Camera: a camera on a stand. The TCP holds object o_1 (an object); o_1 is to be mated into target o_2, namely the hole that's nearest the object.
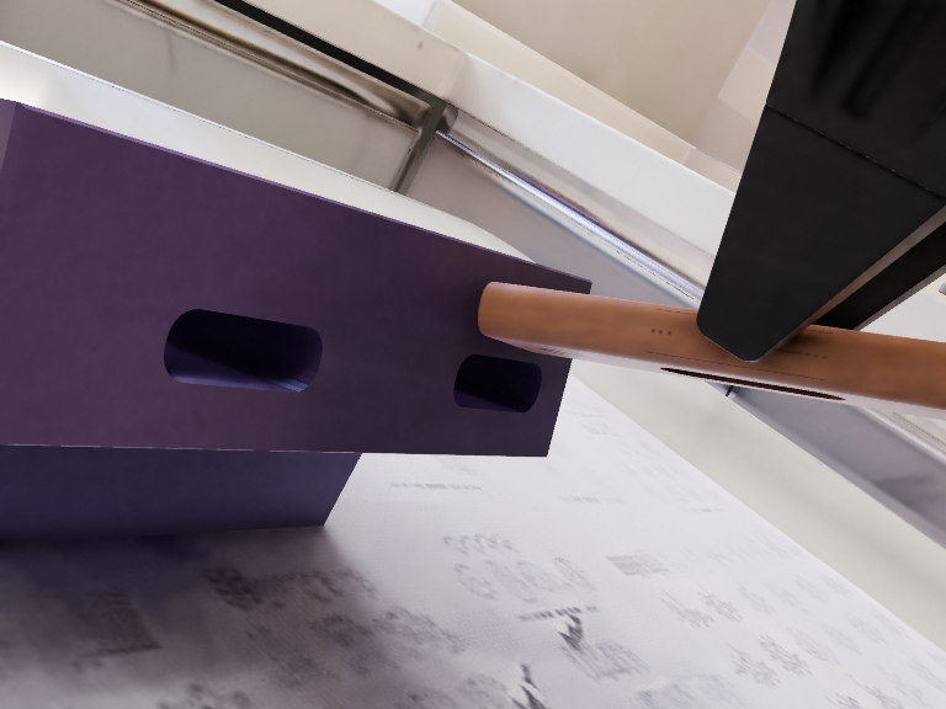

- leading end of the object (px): (514, 318)
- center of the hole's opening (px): (500, 384)
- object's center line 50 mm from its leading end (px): (788, 360)
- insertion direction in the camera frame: [-0.78, -0.24, 0.57]
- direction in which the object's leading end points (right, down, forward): [-0.87, -0.15, 0.47]
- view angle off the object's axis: 64°
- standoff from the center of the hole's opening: 4.0 mm
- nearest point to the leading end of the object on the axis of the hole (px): (516, 389)
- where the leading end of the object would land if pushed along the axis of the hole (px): (496, 313)
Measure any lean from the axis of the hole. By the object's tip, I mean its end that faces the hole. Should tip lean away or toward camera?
away
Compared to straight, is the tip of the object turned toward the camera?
Yes
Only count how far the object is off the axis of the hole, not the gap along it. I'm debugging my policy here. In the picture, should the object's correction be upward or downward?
Downward
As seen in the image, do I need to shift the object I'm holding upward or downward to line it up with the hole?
downward
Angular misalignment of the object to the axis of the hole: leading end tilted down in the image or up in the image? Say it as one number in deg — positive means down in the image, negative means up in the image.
6
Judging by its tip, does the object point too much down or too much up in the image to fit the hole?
down
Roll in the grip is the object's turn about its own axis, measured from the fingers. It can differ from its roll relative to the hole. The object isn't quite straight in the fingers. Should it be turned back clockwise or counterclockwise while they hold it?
It should be turned back counterclockwise, 5 degrees.
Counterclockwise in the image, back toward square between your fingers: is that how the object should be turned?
Yes
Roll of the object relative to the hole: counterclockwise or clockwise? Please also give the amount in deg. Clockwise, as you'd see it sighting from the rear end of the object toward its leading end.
clockwise, 4°
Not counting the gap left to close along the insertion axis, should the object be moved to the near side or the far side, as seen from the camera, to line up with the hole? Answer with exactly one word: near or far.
far
